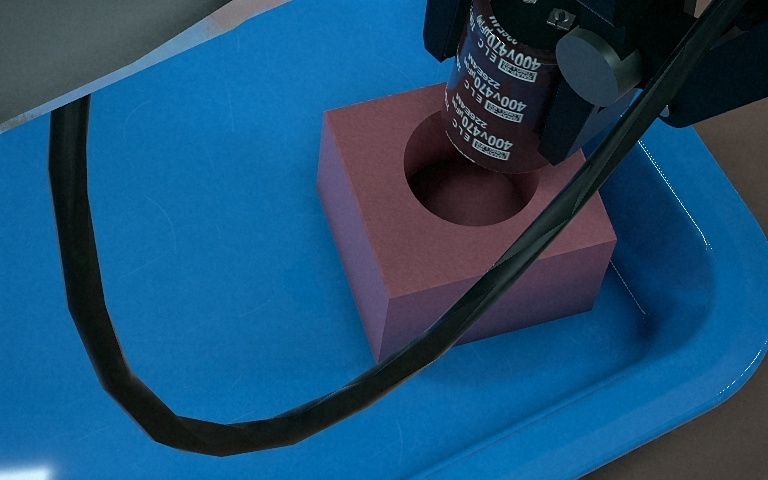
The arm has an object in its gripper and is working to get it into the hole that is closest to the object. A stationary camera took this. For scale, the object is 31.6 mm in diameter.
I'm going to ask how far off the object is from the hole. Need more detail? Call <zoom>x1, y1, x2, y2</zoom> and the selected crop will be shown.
<zoom>370, 0, 680, 310</zoom>
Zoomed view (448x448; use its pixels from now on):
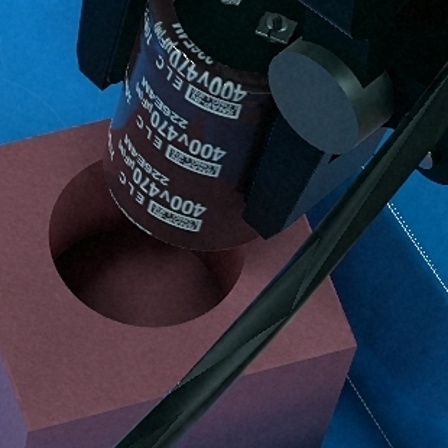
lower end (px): [196, 172]
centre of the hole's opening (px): [147, 238]
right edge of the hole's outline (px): [244, 260]
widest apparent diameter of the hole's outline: 199 px
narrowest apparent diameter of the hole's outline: 174 px
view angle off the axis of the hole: 29 degrees
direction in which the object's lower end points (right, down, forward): [-0.14, 0.50, 0.85]
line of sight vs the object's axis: 35 degrees
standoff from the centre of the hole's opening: 4 mm
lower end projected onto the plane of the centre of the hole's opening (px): [194, 182]
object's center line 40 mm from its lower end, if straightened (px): [227, 45]
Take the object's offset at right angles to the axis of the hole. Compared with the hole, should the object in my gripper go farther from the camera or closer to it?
It should go closer to the camera.
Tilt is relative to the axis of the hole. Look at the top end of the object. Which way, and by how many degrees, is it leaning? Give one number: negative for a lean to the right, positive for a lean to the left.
-3°
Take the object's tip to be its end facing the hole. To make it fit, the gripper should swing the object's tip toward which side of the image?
Right
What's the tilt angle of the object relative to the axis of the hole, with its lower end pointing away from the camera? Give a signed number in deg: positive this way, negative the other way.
-5
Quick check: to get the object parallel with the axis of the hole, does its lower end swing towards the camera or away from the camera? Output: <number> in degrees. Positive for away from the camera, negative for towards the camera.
+5
